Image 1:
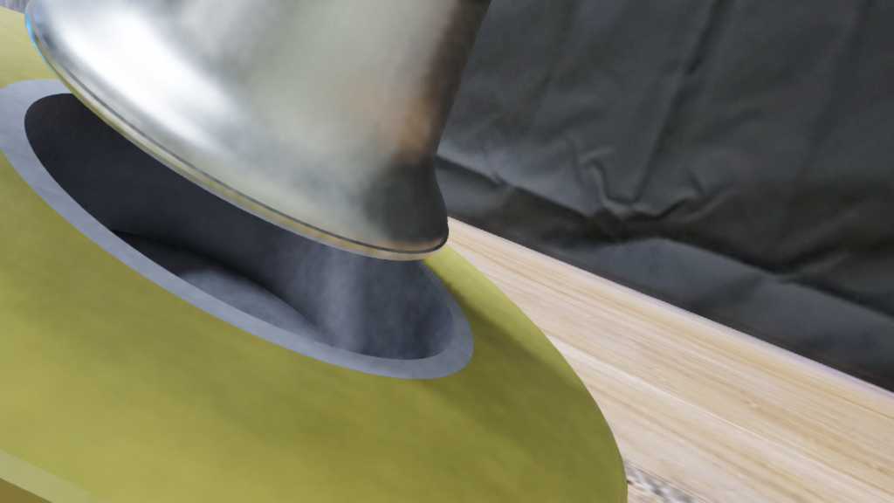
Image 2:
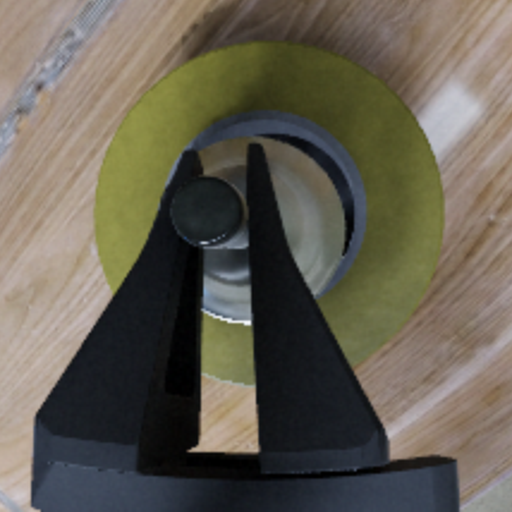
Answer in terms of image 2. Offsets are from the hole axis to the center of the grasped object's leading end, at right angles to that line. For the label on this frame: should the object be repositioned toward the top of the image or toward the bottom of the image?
Top

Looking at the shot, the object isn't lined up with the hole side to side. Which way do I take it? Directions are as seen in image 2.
Right

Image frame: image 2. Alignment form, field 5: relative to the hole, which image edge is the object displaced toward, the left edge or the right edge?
Left edge

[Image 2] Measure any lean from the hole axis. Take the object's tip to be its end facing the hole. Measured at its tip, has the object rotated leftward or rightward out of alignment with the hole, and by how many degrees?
Leftward, 5.4°
